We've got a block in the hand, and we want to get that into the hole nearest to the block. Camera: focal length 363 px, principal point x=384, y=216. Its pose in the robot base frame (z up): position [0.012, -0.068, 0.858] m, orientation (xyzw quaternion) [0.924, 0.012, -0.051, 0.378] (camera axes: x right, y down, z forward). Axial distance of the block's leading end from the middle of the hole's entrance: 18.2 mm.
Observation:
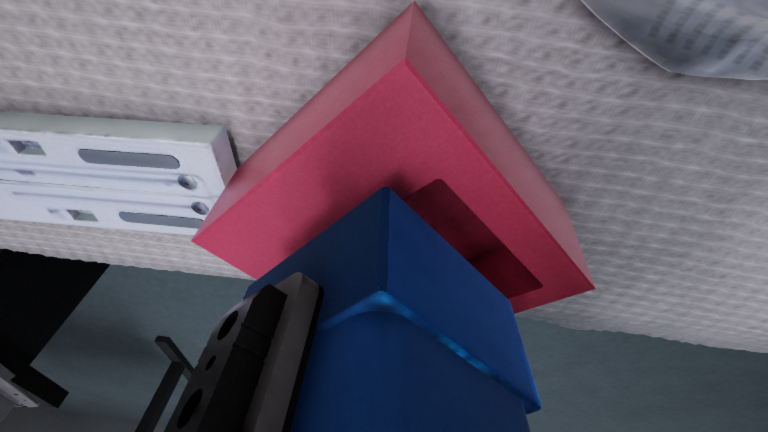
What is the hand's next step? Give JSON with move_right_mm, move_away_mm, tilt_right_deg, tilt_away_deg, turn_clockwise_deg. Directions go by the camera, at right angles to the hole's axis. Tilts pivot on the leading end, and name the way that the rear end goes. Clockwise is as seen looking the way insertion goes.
{"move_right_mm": 14.5, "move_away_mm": 9.2, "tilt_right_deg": -4, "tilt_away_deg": 6, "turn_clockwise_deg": 0}

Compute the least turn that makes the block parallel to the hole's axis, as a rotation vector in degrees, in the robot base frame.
[6, -4, 0]

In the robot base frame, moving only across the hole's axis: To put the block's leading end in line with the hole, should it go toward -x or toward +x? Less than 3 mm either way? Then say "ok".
+x

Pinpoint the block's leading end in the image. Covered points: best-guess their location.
x=379, y=295

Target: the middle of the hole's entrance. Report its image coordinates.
x=420, y=272

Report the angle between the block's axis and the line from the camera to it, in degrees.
51

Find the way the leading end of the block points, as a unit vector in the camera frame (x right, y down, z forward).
[0.03, -0.63, 0.78]

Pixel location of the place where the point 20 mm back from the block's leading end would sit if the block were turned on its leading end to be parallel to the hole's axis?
x=371, y=352

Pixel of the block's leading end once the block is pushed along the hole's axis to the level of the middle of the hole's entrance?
x=384, y=254
